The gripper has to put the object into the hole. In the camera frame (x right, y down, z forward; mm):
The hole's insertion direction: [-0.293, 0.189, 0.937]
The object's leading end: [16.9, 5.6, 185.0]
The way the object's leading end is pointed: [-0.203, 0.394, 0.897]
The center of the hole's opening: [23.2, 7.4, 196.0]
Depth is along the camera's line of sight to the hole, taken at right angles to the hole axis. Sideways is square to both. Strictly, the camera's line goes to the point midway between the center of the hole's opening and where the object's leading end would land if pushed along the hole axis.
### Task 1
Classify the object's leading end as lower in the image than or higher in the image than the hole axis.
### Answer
higher
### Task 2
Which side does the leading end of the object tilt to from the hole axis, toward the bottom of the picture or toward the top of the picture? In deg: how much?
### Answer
13° down
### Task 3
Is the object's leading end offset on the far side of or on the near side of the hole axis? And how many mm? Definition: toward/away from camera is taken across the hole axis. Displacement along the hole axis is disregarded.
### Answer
8.7 mm to the near side
